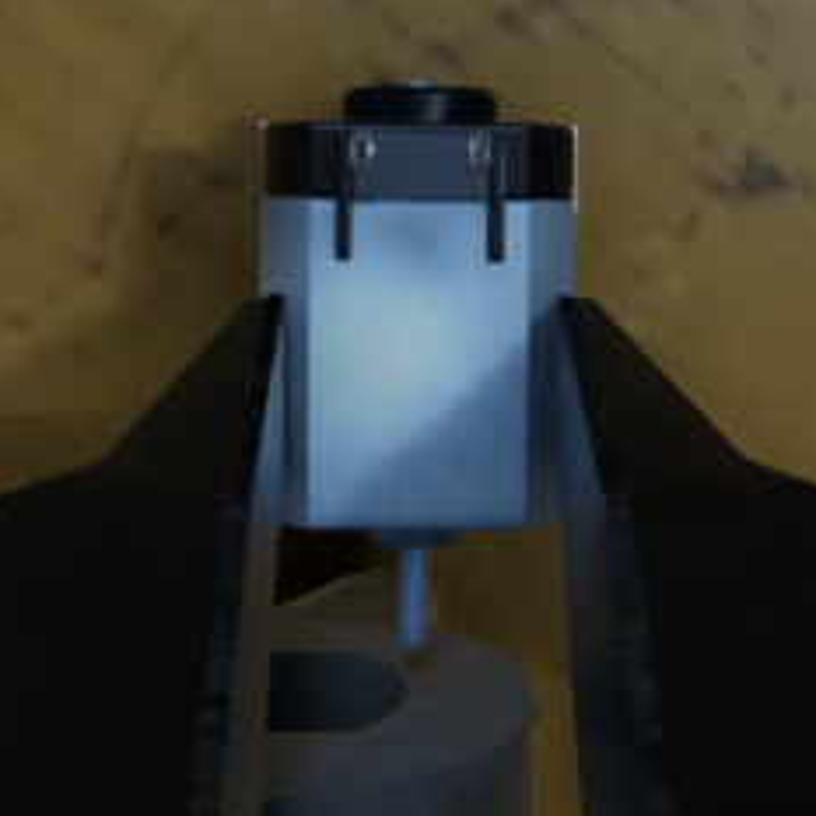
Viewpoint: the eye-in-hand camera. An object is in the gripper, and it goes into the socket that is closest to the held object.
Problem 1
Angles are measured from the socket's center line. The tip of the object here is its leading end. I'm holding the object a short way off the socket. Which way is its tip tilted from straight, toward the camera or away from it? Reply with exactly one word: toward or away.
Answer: toward
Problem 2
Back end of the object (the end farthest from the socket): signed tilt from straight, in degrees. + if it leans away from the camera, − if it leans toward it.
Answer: 7°
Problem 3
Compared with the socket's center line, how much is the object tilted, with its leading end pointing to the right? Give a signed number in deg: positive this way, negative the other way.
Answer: 0
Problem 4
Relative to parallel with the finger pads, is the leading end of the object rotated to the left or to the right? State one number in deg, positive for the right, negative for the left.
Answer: 0
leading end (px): (414, 646)
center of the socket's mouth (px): (244, 690)
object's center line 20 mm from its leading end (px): (417, 336)
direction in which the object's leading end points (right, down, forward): [-0.01, 1.00, 0.03]
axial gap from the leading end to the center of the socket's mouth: 3.0 mm
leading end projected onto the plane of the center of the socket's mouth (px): (413, 691)
